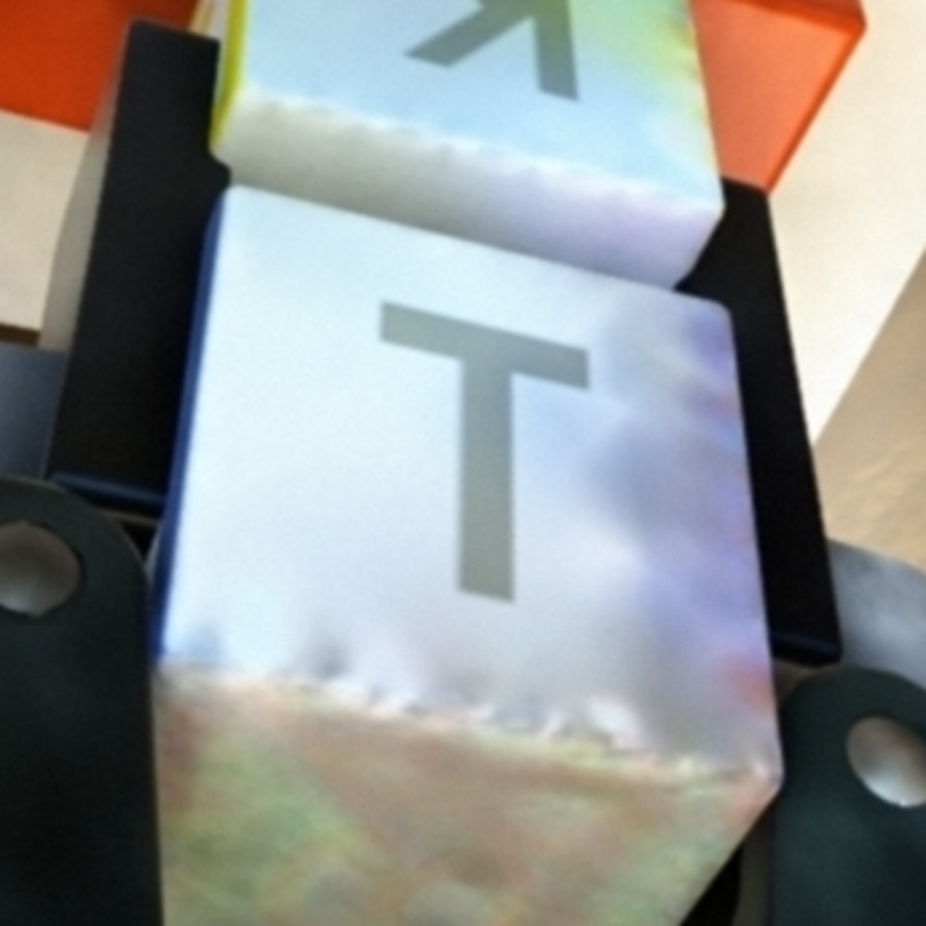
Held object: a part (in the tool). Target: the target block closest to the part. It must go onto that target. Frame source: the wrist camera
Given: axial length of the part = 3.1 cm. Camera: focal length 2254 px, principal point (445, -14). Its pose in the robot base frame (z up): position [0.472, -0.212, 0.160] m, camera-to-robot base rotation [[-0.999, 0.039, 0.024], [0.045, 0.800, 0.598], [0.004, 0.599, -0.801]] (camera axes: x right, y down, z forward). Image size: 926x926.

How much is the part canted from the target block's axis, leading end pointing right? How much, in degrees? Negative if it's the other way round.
1
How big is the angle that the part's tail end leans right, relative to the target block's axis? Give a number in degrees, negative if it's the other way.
-1
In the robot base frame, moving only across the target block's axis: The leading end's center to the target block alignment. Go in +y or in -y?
-y
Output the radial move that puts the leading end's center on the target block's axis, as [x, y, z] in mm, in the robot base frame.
[-0.4, -2.2, 0.0]
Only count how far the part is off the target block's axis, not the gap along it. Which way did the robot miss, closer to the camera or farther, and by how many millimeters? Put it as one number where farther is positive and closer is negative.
+2.3 mm
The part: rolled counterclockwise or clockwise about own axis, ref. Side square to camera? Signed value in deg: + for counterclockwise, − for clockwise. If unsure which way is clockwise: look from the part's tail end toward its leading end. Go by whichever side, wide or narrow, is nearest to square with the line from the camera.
-16
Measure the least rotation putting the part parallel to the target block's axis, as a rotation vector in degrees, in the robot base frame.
[0, -1, 0]
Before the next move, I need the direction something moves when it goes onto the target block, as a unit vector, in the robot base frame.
[0.00, 0.00, -1.00]
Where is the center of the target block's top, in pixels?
(408, 324)
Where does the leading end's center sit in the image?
(402, 411)
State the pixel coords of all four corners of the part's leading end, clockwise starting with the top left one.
(226, 168), (735, 299), (551, 616), (97, 514)
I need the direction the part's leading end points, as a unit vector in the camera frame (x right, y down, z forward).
[0.01, -0.60, 0.80]
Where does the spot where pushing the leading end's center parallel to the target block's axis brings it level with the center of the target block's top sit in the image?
(403, 351)
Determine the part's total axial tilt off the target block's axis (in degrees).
1°
